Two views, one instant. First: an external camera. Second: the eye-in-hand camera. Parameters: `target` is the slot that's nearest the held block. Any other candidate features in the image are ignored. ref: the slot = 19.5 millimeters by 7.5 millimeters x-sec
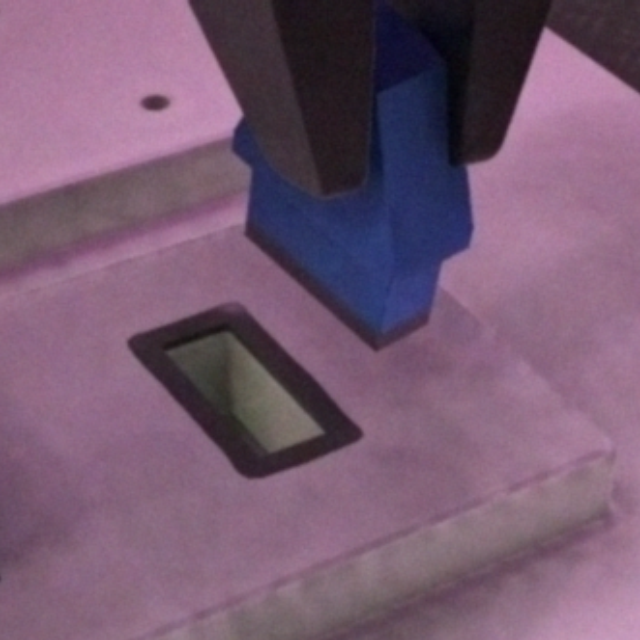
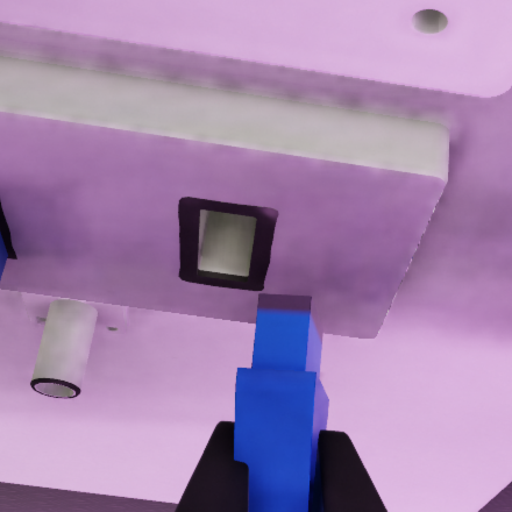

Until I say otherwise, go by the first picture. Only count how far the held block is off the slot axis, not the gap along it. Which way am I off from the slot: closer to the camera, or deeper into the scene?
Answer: Deeper into the scene.

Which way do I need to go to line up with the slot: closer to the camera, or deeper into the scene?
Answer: Closer to the camera.

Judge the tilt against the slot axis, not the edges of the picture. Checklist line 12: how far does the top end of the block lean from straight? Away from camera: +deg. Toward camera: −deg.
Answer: -8°

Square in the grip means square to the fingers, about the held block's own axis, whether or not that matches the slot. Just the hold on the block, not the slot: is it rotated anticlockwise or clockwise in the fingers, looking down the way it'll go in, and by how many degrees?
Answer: Anticlockwise, 14°

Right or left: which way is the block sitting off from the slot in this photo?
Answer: right

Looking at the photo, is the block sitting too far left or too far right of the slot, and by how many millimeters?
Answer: Too far right, 8.6 mm

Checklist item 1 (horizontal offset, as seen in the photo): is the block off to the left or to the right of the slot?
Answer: Right

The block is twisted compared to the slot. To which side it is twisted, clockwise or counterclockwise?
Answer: Counterclockwise

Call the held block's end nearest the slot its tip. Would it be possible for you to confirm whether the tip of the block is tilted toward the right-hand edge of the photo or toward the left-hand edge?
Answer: It is tilted toward the left-hand edge.
